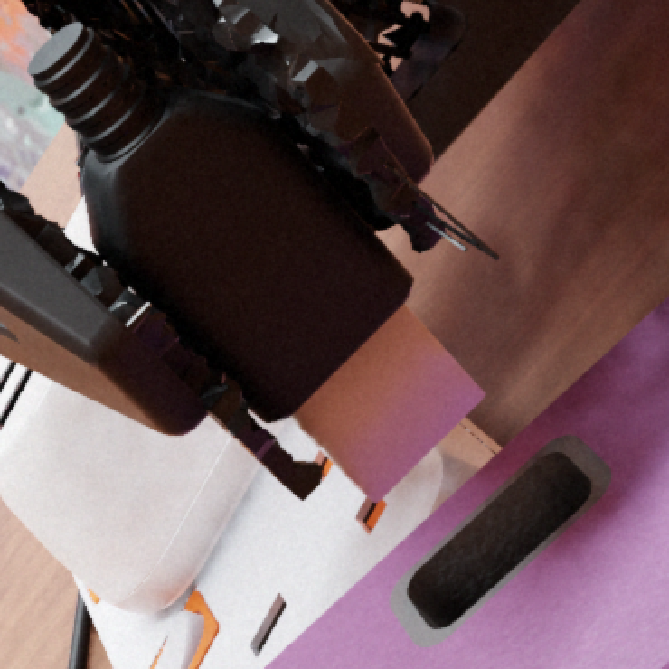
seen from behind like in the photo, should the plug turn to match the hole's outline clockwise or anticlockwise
clockwise
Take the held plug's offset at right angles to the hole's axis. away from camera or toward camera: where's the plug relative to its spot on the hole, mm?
toward camera, 1 mm
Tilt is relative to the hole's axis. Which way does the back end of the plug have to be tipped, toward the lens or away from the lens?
Away from the lens
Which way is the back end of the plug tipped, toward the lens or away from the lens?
Toward the lens
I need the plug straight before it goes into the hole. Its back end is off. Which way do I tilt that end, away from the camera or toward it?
Away from the camera.
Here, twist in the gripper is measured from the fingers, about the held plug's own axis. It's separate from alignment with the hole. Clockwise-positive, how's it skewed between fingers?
+1.7°
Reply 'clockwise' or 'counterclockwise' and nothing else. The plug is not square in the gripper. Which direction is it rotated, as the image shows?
clockwise
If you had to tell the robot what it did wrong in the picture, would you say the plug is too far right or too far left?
I'd say it's too far right.
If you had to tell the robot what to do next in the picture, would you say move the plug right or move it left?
I'd say move it left.
